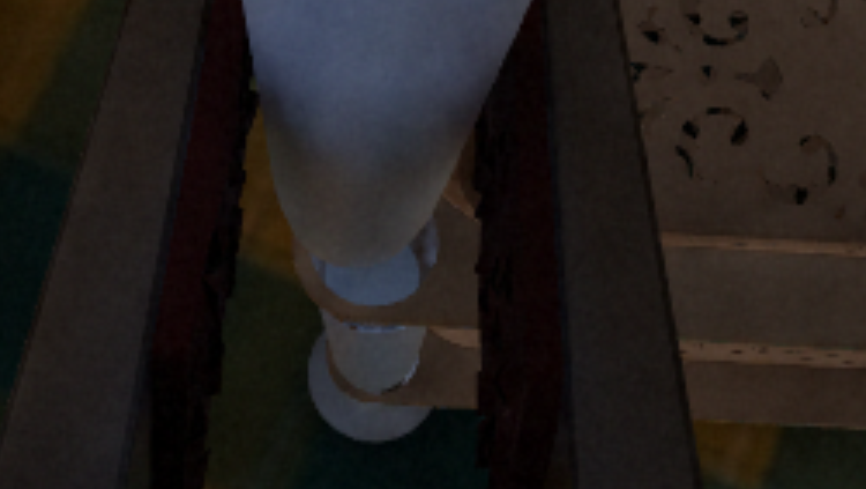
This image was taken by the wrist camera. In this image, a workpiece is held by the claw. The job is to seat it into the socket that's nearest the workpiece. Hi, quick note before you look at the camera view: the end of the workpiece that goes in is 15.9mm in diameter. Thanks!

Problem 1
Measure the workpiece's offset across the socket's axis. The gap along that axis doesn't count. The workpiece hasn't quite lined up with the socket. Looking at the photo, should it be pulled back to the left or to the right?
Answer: It should be pulled back to the right.
